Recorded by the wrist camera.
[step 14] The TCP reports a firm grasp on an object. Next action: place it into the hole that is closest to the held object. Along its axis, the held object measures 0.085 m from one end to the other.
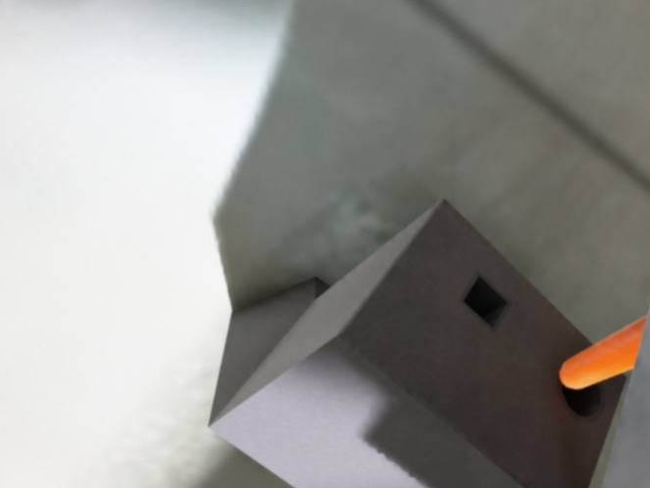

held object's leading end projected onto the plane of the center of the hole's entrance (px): [562, 379]
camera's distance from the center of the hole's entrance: 16.7 cm
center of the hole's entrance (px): [581, 391]
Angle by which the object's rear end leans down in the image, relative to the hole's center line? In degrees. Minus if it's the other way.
-0.1
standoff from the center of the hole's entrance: 2 mm
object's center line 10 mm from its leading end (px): [600, 361]
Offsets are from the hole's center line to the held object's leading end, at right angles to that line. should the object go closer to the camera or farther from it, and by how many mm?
farther from the camera, 4 mm
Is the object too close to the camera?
Yes.
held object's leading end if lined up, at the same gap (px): [587, 388]
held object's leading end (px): [567, 377]
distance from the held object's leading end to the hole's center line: 6 mm
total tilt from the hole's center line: 0.5 deg
